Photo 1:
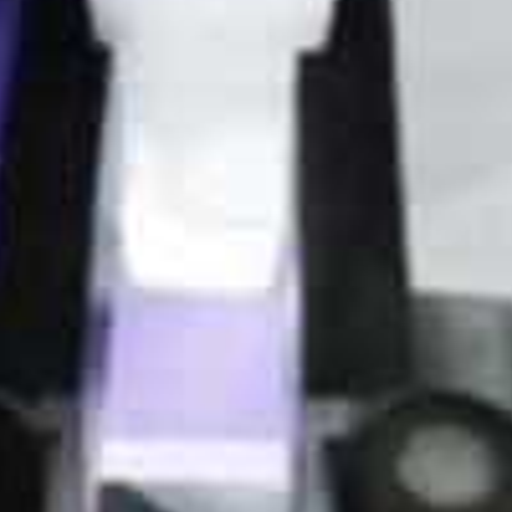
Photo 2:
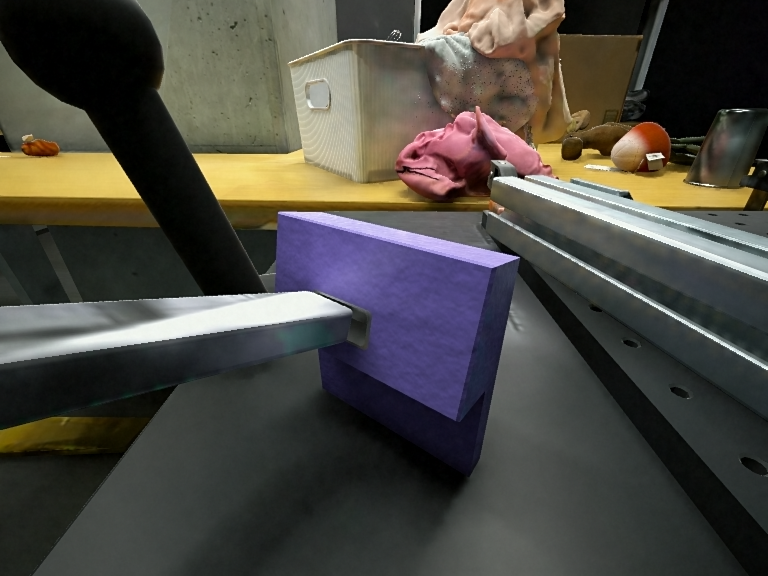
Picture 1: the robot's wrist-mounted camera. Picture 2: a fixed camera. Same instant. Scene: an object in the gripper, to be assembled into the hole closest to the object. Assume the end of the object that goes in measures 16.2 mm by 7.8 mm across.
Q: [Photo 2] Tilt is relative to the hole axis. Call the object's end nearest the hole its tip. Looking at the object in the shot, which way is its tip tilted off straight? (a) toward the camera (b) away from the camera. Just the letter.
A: b

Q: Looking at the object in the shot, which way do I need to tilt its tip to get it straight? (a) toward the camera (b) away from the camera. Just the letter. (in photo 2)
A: a

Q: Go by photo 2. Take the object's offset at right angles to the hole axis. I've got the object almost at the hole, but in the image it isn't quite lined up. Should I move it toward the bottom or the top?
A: bottom

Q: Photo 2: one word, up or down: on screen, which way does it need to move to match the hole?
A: down

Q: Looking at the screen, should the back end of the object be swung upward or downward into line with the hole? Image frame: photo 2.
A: downward

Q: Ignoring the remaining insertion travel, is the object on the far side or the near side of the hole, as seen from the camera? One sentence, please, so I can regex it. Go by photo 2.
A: It is on the far side.

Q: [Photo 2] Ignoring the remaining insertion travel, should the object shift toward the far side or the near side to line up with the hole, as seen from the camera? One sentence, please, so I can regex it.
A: It should shift toward the near side.

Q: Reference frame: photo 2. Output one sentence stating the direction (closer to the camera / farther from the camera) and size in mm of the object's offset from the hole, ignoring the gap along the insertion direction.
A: The object is 1.7 mm farther from the camera.
